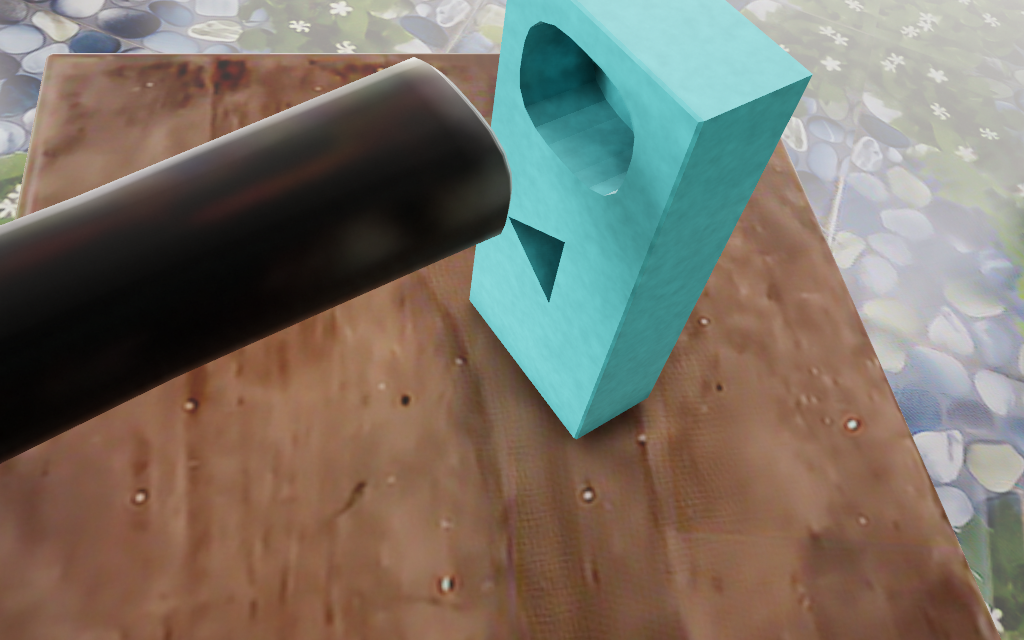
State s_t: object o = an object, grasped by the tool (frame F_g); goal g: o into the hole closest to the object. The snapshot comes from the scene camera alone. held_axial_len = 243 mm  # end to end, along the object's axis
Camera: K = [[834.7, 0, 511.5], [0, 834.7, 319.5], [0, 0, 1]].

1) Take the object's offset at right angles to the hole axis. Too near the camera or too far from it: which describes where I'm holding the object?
Too near the camera.
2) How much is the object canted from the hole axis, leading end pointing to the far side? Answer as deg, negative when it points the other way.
-1.0
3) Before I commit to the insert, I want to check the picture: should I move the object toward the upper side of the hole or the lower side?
Move it toward the lower side in the picture.
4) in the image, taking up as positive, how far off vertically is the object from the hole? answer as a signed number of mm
+1.3 mm
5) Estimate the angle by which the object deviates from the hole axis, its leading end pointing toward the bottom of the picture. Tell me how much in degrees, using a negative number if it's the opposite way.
-2.0
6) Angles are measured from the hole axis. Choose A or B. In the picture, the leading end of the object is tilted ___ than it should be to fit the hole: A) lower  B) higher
B
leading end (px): [464, 143]
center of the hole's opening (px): [572, 110]
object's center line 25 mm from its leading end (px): [316, 207]
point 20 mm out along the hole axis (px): [474, 148]
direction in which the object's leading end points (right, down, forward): [0.82, -0.44, 0.37]
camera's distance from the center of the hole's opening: 14.7 cm
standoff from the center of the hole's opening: 0.0239 m
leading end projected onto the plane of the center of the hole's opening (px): [587, 95]
